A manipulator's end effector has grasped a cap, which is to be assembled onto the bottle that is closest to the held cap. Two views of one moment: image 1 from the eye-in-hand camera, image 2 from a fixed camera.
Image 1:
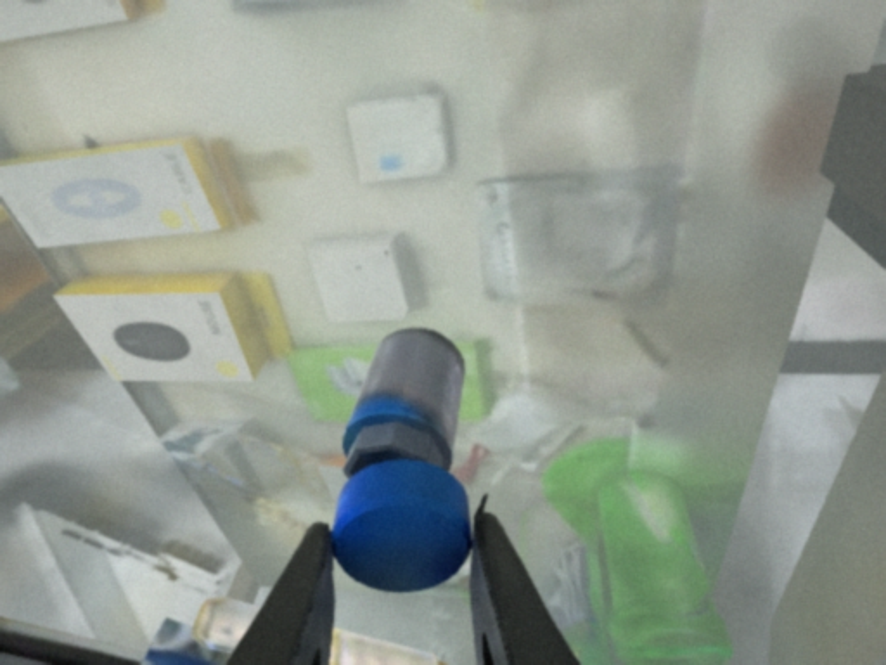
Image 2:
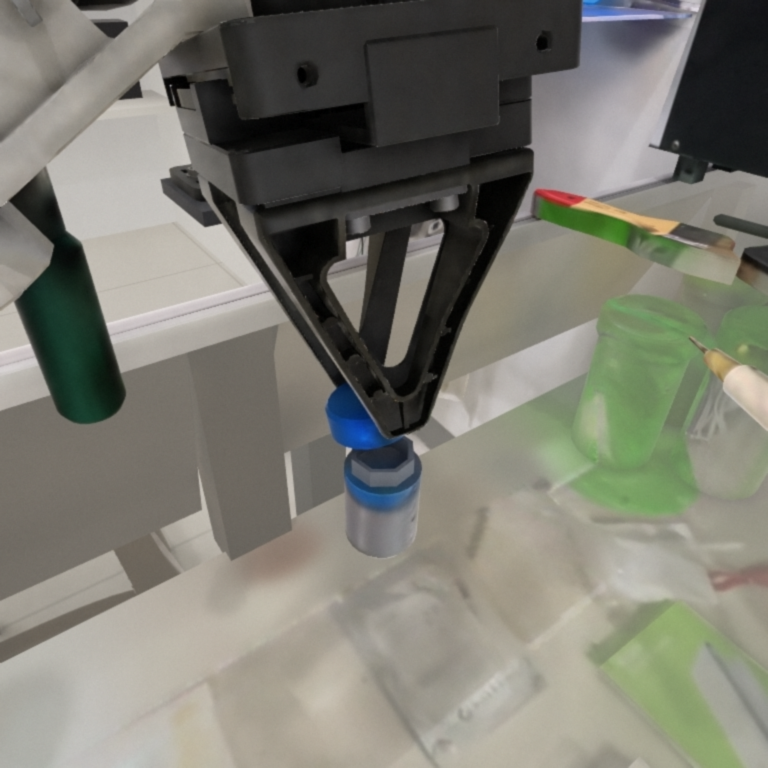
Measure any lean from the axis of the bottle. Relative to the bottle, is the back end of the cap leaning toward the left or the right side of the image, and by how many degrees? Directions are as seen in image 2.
Toward the left side, 10 degrees

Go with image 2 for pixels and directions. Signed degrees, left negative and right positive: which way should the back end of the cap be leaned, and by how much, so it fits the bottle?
+10°

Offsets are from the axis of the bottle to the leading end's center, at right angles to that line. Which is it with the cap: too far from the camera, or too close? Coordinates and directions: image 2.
Too far from the camera, 3.2 mm.

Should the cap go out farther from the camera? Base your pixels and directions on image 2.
No
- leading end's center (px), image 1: (403, 508)
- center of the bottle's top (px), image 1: (390, 477)
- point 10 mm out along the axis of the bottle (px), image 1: (379, 519)
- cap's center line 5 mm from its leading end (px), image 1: (402, 529)
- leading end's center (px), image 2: (372, 423)
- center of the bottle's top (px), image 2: (382, 449)
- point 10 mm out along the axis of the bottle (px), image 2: (383, 425)
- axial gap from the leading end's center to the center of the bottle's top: 8.1 mm
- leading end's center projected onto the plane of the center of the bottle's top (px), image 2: (371, 442)
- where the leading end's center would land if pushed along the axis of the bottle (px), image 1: (410, 475)

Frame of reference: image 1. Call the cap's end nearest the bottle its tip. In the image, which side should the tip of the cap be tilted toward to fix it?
Right

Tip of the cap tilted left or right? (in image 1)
Left
